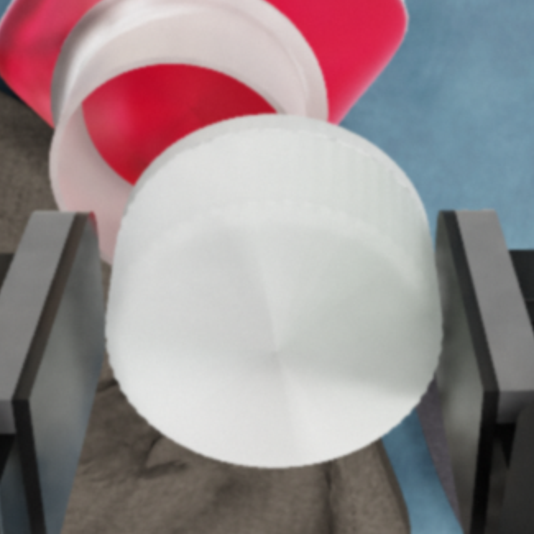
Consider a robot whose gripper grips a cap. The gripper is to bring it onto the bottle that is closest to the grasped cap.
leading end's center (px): (277, 250)
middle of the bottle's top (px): (180, 176)
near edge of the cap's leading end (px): (294, 113)
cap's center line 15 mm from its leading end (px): (275, 322)
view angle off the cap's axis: 35°
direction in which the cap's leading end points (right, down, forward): [-0.08, -0.50, 0.86]
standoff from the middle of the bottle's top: 7.5 mm
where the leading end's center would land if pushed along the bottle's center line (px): (277, 221)
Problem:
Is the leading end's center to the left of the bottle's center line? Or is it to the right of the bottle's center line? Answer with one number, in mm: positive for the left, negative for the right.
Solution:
-13.6
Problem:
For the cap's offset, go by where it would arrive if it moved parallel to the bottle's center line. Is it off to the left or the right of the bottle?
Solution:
right
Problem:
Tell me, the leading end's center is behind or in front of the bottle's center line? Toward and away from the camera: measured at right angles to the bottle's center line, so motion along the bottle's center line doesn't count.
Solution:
behind
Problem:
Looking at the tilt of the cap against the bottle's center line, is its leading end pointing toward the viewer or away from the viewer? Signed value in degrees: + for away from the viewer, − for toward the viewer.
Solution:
-4
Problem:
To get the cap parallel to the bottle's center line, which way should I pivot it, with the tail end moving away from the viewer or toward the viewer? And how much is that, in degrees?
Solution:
toward, 4°
